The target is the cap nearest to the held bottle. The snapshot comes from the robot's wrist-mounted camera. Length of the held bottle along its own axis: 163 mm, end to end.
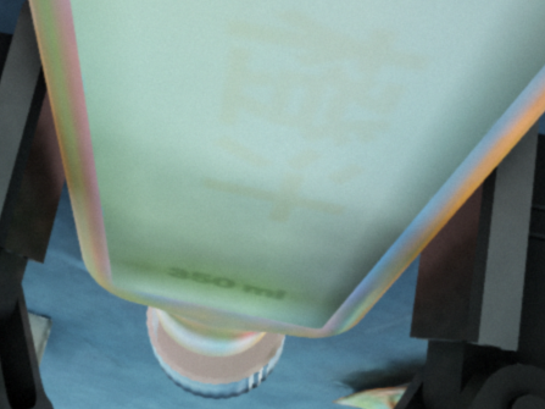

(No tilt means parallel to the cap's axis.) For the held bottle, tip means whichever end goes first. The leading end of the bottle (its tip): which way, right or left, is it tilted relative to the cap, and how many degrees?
Left, 6°
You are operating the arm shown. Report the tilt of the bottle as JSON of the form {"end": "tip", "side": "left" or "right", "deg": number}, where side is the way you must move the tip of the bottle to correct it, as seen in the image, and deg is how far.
{"end": "tip", "side": "right", "deg": 6}
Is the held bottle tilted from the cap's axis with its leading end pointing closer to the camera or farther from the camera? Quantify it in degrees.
Farther, 3 degrees
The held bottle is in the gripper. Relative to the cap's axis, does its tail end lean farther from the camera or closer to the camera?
Closer
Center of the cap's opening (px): (216, 313)
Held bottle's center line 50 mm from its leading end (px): (238, 206)
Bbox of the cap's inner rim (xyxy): [151, 255, 282, 379]
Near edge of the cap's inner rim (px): (219, 379)
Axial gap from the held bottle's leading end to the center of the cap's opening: 0.0132 m
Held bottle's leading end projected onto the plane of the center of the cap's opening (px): (216, 314)
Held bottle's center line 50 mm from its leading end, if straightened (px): (210, 196)
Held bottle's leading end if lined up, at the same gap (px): (215, 295)
